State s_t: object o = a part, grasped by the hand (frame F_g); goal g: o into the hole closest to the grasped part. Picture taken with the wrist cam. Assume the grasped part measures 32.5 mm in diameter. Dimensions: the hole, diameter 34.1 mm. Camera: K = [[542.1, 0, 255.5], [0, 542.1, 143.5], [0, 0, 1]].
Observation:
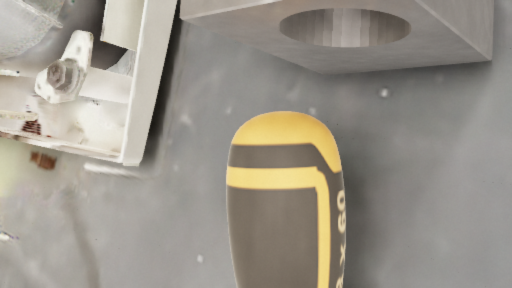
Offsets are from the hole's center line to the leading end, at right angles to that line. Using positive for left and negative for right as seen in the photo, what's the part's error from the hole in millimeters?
+15.2 mm
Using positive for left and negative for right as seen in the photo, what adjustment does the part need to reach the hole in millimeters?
-15.2 mm
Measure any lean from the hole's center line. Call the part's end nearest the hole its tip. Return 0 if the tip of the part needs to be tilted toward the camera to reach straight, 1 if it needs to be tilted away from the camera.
1
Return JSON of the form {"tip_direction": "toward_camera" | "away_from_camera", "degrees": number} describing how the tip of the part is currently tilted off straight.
{"tip_direction": "toward_camera", "degrees": 8}
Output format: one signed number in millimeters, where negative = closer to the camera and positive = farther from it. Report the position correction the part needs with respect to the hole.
-7.7
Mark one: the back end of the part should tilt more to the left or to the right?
left
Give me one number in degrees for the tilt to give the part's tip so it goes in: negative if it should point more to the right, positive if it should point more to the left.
-5°
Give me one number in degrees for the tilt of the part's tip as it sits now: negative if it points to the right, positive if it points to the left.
+5°
